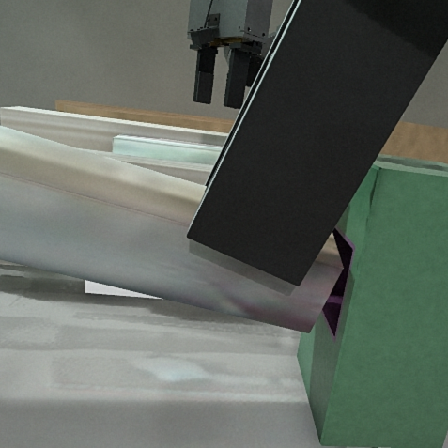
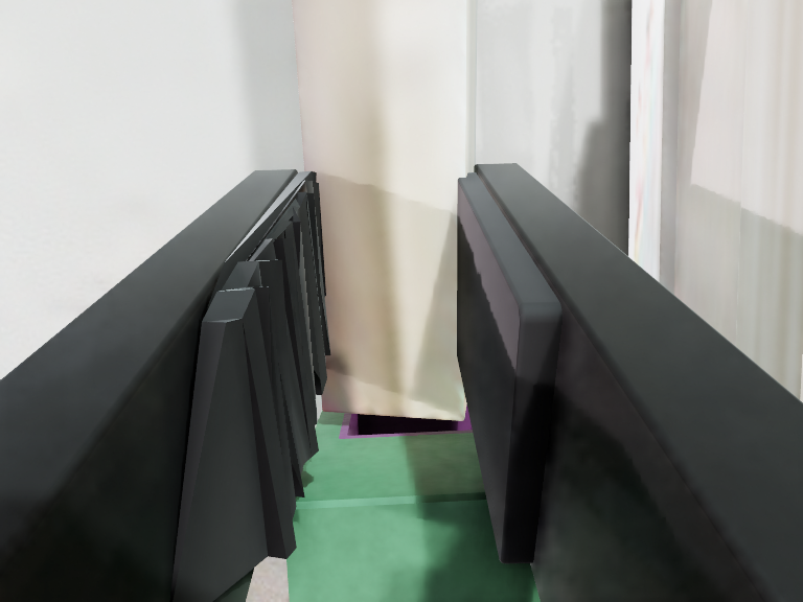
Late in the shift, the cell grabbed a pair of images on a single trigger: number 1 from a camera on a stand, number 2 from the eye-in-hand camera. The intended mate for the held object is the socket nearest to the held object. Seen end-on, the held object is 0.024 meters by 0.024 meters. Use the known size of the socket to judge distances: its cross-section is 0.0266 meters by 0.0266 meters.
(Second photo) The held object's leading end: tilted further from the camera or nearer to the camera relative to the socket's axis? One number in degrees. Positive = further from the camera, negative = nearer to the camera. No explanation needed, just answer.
+10

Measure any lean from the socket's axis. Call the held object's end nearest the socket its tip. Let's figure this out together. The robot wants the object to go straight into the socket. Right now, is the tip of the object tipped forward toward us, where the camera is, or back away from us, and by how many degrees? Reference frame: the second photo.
Back away from us, 10 degrees.

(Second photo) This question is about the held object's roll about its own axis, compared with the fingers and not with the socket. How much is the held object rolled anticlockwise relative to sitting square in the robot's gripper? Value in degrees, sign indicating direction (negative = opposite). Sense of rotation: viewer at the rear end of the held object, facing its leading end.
-11

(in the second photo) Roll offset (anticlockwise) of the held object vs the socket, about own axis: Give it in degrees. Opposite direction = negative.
-13

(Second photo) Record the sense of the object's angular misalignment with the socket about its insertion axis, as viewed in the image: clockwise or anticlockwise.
clockwise

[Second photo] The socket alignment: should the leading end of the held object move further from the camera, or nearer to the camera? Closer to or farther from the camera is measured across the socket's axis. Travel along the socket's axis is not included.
further

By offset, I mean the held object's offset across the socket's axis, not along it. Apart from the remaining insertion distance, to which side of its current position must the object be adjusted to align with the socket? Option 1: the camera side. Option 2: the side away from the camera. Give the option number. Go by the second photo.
2
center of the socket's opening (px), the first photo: [331, 274]
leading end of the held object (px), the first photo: [320, 275]
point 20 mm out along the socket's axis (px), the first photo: [266, 268]
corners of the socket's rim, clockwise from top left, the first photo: [329, 220], [353, 249], [334, 337], [315, 293]
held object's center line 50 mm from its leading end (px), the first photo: [150, 230]
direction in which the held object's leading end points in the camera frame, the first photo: [0.95, 0.27, 0.18]
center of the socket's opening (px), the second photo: [422, 407]
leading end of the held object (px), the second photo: [404, 385]
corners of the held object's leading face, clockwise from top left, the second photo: [358, 358], [473, 363], [464, 422], [321, 412]
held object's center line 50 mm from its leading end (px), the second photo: [396, 99]
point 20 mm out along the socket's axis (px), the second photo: [419, 301]
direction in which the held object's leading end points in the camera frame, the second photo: [0.03, 0.96, 0.28]
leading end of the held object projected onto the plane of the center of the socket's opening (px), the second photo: [405, 409]
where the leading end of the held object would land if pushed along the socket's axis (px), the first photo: [334, 277]
